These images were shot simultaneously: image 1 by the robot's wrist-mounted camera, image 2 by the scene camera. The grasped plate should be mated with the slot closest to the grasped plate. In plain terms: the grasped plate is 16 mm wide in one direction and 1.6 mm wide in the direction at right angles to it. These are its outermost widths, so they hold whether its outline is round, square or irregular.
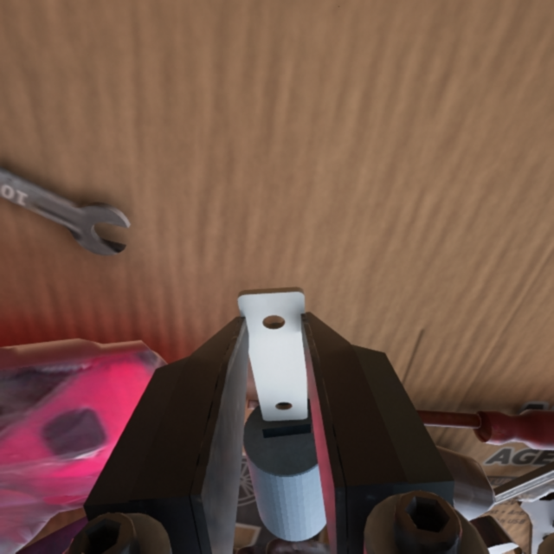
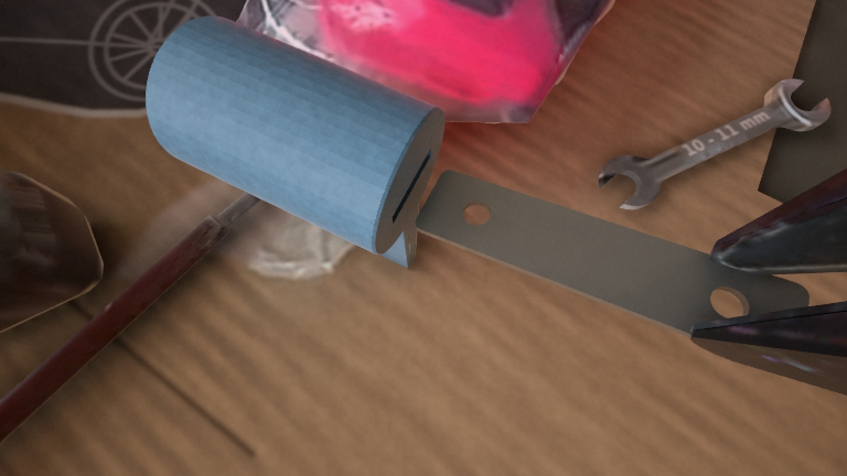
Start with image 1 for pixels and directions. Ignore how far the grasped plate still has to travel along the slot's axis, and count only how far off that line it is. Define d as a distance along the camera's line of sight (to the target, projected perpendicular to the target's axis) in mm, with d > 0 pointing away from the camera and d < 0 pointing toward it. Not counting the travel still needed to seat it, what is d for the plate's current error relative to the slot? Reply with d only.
3
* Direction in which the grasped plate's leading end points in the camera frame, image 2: [-0.89, -0.35, 0.29]

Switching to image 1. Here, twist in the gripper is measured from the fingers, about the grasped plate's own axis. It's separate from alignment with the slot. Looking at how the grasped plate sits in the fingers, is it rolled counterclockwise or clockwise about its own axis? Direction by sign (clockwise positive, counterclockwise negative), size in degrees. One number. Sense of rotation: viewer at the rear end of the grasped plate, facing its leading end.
1.2
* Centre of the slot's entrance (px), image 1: (287, 431)

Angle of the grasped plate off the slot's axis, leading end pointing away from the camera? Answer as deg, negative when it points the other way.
10.5

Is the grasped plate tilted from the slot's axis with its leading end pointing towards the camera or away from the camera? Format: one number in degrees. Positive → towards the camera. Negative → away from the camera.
-10.5
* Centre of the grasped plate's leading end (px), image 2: (429, 197)
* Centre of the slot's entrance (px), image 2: (412, 185)
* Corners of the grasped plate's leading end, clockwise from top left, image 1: (263, 416), (307, 414), (307, 419), (263, 421)
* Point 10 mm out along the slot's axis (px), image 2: (455, 204)
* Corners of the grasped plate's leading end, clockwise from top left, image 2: (444, 167), (445, 172), (413, 229), (412, 225)
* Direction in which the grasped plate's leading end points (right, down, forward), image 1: [0.07, 0.70, 0.71]
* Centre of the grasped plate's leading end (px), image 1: (285, 417)
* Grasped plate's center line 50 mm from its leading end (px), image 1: (275, 336)
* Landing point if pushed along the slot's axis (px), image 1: (286, 424)
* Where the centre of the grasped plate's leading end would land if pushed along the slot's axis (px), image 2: (412, 190)

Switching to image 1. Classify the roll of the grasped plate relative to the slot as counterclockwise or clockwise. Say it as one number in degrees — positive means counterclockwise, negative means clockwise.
-4.0

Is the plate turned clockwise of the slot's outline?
Yes.
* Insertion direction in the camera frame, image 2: [-0.90, -0.42, 0.12]

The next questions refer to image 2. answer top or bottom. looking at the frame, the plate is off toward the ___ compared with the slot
bottom

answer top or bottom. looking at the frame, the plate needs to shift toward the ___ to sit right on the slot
top
